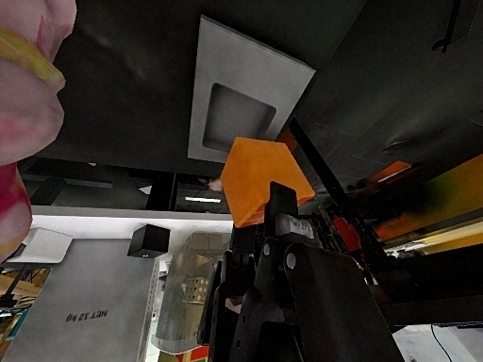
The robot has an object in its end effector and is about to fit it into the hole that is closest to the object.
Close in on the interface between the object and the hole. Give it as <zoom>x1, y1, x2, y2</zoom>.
<zoom>150, 60, 350, 260</zoom>
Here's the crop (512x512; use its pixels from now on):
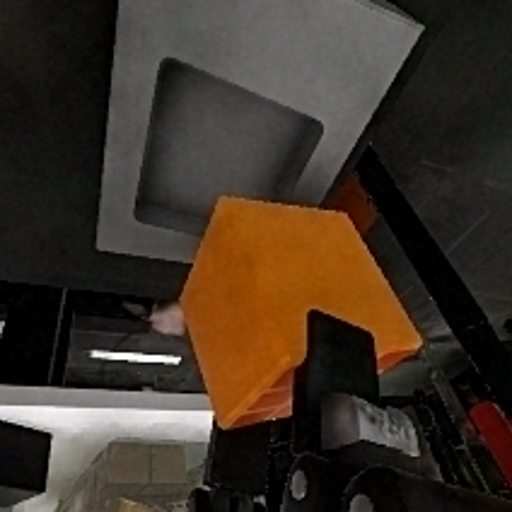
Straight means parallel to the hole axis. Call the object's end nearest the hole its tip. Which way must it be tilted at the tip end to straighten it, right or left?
right
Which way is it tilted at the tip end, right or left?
left
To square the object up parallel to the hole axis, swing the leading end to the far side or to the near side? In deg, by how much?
11° to the far side
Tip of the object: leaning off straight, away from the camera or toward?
Toward
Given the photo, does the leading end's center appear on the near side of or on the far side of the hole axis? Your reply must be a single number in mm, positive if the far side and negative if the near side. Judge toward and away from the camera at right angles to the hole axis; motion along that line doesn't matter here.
28.5
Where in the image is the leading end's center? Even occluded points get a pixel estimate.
x=257, y=256
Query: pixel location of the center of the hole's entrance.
x=223, y=175
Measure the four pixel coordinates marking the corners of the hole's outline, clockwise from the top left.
x=160, y=56, x=333, y=112, x=262, y=250, x=130, y=228
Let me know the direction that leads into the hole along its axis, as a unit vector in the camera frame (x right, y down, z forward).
[-0.14, -0.78, 0.62]
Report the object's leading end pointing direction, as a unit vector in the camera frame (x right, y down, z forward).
[-0.30, -0.83, 0.46]
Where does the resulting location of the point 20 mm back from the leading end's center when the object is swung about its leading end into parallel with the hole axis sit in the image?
x=267, y=294
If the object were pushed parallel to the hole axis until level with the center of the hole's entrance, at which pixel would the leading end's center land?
x=251, y=231
